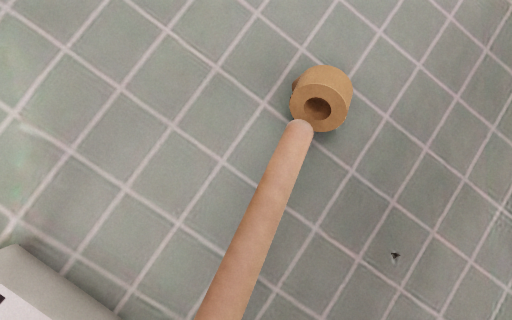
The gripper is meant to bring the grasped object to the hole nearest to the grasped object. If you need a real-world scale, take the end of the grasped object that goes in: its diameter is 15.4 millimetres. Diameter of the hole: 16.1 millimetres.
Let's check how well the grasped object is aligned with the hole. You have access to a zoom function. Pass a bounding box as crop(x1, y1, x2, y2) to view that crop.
crop(230, 50, 390, 210)
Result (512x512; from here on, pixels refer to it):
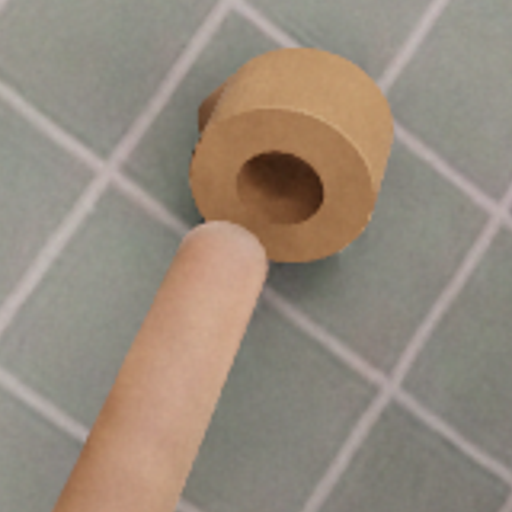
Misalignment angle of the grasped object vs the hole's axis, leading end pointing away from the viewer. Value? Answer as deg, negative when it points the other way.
-1
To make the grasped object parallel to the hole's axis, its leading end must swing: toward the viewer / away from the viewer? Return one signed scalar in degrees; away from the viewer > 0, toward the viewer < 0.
1
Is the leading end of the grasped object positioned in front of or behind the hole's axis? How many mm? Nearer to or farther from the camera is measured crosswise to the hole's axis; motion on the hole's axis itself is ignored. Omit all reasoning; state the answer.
0 mm
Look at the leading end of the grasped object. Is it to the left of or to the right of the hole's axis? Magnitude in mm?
4 mm left
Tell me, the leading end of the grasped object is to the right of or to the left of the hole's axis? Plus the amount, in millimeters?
4 mm left
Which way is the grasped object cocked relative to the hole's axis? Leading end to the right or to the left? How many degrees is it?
1 degree right
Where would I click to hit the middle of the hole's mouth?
(279, 189)
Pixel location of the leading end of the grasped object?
(228, 247)
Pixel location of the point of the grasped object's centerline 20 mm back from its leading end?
(194, 325)
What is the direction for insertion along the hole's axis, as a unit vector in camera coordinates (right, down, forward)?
[0.34, -0.67, 0.66]
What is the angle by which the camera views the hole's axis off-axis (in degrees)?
37
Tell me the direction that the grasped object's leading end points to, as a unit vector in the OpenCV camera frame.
[0.35, -0.68, 0.65]
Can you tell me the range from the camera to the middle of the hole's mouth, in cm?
21.1 cm
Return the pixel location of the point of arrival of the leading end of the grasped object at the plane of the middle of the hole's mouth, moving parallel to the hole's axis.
(256, 178)
